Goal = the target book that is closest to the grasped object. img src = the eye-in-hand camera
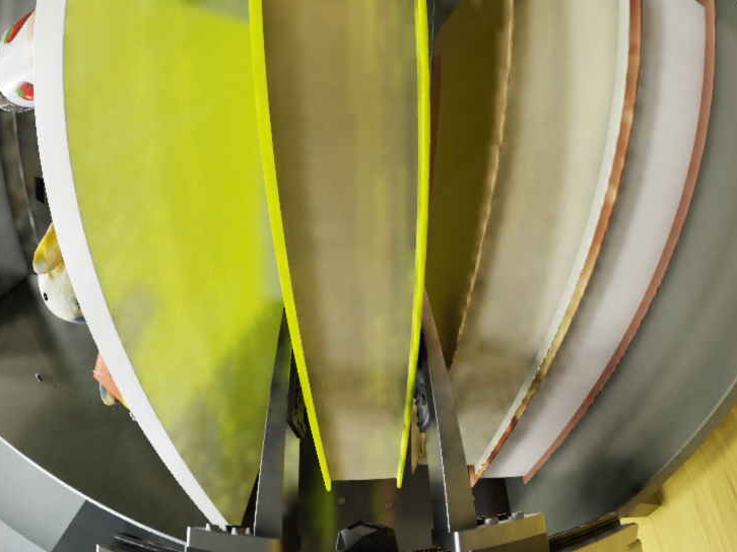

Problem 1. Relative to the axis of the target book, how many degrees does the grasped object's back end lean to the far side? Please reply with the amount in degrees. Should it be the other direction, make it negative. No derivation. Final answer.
-5
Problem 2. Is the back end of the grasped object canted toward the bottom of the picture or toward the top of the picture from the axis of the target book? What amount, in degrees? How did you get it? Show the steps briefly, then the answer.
Leading end at (390, 215)
30 mm back along its center line: (333, 218)
If it were straight, that would be at (333, 211)
The difference has a component of 6.6 px toward the bottom of the picture
At about 1.89 px/mm, that's 6.6 / 1.89 = 3.5 mm
Its back end leans asin(3.5 / 30) = 7° that way, so its leading end points toward the top of the picture
Answer: Down, 7 deg
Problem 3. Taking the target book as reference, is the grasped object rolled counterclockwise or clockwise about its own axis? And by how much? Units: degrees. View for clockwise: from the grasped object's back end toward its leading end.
Counterclockwise, 1 deg
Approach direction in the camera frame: [0.99, 0.09, -0.07]
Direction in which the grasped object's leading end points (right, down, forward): [1.00, -0.05, -0.01]
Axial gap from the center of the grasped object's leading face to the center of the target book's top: 26.1 mm
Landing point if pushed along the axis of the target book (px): (439, 220)
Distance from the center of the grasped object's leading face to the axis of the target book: 12.1 mm
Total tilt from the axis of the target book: 8 deg
